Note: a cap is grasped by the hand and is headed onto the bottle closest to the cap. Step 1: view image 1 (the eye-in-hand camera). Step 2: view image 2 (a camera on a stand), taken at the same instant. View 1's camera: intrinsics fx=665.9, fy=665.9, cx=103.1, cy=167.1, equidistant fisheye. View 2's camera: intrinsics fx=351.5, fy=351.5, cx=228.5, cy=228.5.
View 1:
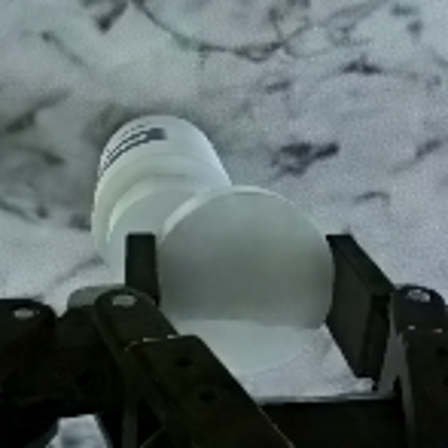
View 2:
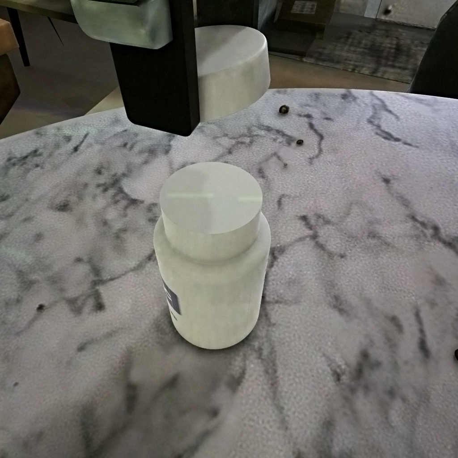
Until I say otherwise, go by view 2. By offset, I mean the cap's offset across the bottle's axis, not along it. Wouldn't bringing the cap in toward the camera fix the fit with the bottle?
Yes
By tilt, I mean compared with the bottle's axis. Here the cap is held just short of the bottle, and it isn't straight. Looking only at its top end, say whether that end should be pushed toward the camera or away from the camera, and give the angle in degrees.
Toward the camera, 4°
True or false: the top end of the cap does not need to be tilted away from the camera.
True
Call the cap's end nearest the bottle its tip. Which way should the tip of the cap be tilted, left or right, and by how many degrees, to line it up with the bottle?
Left, 9 degrees
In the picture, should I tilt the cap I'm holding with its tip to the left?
Yes
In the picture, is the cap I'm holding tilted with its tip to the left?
No
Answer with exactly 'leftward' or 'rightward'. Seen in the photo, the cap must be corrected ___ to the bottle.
rightward
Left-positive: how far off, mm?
1.7 mm
